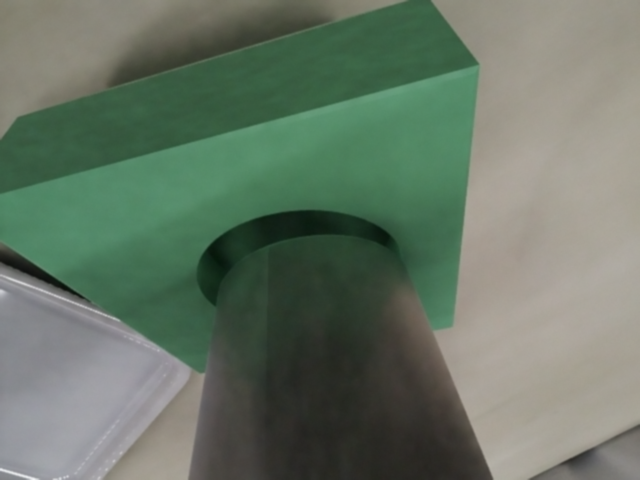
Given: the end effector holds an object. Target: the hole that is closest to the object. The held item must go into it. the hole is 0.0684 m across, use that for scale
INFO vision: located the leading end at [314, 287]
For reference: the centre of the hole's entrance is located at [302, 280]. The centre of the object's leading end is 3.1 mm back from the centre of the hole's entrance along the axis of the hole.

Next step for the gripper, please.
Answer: Tilt the object's back end 2.5 deg toward the camera, pivoting on its leading end. Shift the object 3.7 mm left. Then slide it straight in.
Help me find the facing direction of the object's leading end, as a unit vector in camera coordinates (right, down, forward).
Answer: [-0.11, -0.80, 0.59]
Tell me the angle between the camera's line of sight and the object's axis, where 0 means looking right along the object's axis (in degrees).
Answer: 60.7 deg
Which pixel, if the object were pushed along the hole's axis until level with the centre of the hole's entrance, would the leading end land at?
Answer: [313, 279]
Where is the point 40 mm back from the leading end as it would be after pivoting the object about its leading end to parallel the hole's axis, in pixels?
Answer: [326, 416]
